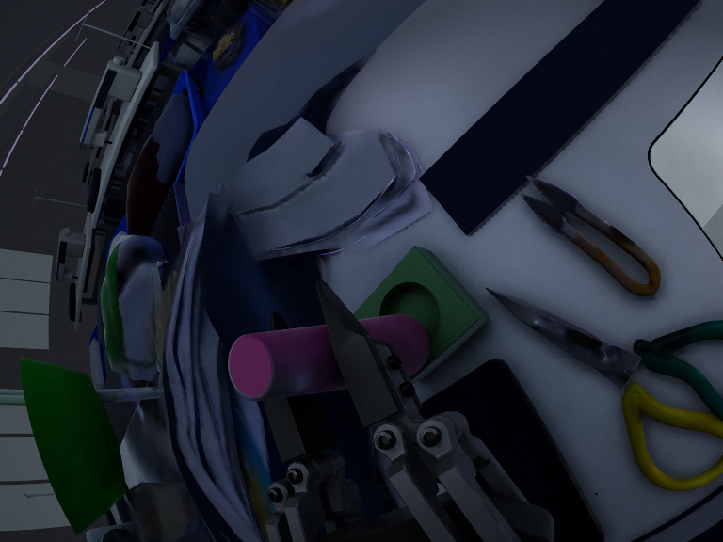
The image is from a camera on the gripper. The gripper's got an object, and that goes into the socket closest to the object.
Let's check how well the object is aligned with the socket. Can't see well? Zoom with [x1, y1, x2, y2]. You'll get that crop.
[160, 122, 580, 542]
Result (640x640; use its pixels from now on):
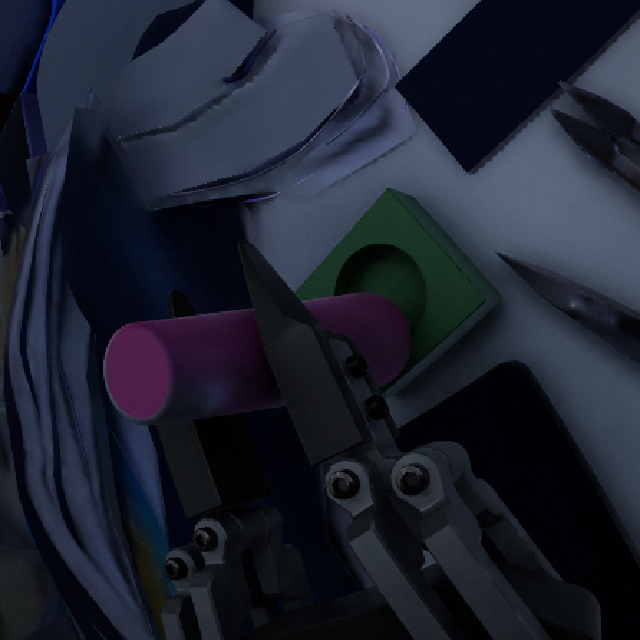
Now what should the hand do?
Swing the object's back end 12.1° farther from the camera, pivoting on its leading end. Shift the object 18 mm up in the image and 4 mm closer to the camera. Then push it straight in.
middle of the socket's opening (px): (378, 296)
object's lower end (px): (363, 340)
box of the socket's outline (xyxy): [334, 243, 426, 348]
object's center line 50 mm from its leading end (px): (312, 350)
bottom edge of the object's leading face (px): (368, 389)
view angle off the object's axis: 18.8°
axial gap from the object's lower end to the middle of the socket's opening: 9 mm
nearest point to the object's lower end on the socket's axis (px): (367, 296)
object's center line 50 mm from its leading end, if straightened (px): (284, 354)
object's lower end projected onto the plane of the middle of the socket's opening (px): (373, 338)
